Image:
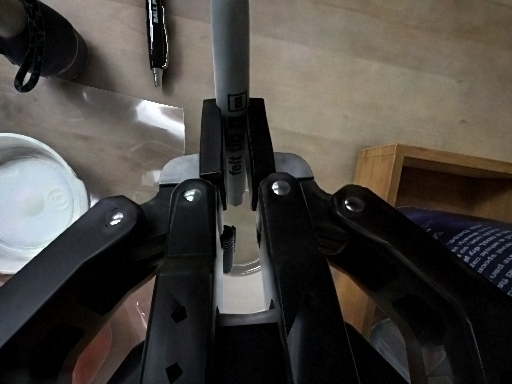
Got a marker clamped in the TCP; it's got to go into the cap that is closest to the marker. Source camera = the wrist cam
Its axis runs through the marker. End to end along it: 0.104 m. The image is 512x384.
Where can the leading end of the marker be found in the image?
[235, 205]

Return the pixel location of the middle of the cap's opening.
[224, 232]

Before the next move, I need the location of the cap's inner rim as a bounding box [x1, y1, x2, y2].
[215, 225, 232, 239]

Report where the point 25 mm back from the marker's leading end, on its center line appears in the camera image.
[235, 177]

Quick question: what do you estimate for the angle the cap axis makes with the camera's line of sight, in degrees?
34

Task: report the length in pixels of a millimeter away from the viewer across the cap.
1.3

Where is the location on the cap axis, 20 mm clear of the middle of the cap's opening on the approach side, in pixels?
[222, 213]

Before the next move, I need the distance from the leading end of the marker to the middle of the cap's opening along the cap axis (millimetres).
28.4

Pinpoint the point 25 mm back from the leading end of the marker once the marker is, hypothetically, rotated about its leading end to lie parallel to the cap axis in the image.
[235, 173]

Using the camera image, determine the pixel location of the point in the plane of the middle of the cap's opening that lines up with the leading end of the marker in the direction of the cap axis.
[236, 234]

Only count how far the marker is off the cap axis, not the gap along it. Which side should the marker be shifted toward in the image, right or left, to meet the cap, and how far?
Left, 7.6 mm

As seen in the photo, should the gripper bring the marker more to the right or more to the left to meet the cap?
It should bring it more to the left.

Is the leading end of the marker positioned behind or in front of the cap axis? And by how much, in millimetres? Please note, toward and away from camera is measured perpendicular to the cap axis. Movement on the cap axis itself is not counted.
1.8 mm in front

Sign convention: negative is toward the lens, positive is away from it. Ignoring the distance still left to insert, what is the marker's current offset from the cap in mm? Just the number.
-1.8

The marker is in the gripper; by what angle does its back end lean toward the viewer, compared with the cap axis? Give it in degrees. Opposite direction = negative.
7

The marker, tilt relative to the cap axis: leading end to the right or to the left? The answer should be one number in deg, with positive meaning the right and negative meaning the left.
1

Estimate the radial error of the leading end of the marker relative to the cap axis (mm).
7.8
